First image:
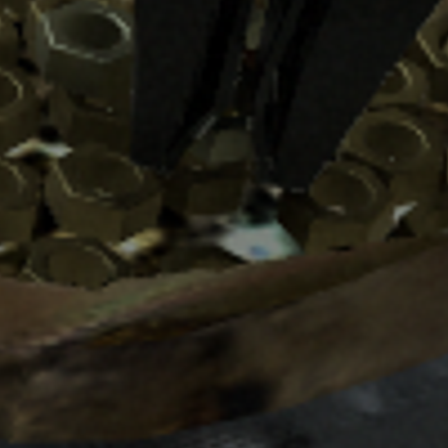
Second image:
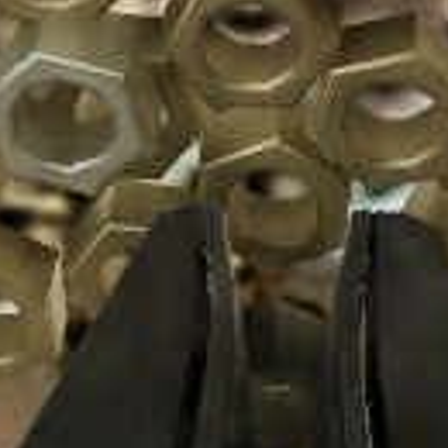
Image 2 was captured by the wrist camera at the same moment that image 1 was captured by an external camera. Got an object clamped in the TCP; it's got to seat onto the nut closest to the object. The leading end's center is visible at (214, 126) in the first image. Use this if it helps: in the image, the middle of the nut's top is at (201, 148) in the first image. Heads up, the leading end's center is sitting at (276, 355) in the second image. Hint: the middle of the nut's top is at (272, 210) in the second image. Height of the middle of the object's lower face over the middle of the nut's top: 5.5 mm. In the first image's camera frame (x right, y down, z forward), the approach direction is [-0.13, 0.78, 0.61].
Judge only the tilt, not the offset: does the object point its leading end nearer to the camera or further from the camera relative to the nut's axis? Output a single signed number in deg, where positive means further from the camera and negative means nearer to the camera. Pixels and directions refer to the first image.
7
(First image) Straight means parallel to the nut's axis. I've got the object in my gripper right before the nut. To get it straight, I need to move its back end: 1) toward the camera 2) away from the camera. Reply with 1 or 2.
2
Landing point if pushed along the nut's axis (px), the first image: (202, 182)
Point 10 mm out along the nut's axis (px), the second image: (259, 357)
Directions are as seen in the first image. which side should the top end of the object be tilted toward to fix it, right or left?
left
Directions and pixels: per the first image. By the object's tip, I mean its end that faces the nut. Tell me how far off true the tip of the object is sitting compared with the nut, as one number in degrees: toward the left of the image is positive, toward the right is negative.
3°
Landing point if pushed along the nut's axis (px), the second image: (282, 275)
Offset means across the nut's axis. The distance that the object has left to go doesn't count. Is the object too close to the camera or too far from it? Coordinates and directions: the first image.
Too close
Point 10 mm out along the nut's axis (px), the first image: (222, 46)
